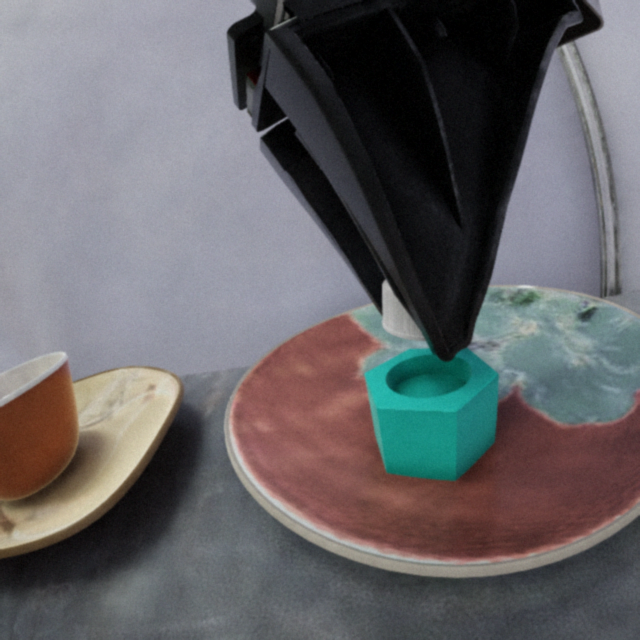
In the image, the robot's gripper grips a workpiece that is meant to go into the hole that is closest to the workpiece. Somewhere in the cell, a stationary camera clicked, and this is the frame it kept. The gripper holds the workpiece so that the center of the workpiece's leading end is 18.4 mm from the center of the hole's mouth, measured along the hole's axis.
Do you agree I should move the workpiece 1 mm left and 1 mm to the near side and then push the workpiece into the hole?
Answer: No. Tilt the workpiece's back end 7.3° left, pivoting on its leading end. Then make that move, and slide it straight in.
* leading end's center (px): (427, 323)
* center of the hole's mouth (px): (428, 373)
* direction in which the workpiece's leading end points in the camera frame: [0.10, 0.94, 0.32]
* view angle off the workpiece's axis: 69.7°
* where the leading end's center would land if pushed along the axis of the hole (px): (432, 372)
